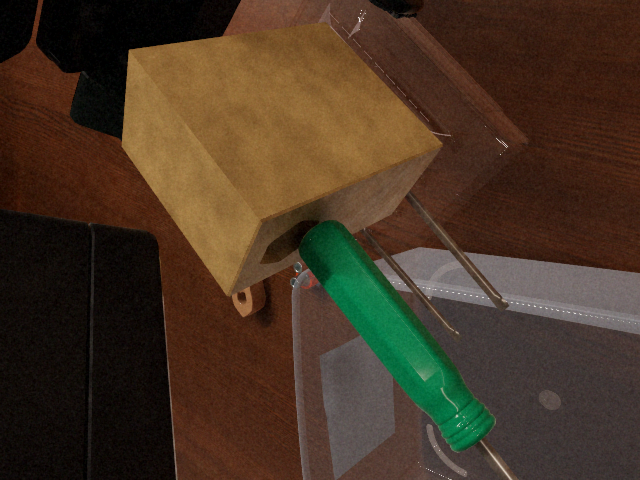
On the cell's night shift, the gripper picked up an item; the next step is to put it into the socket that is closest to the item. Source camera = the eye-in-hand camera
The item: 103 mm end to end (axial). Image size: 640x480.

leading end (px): [314, 230]
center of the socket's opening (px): [289, 242]
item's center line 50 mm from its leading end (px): [468, 426]
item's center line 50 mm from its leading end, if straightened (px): [470, 425]
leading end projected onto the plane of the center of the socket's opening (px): [310, 226]
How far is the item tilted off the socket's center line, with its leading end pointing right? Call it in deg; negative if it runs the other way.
1
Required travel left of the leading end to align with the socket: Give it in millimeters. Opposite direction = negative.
5.7
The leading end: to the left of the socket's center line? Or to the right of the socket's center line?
right
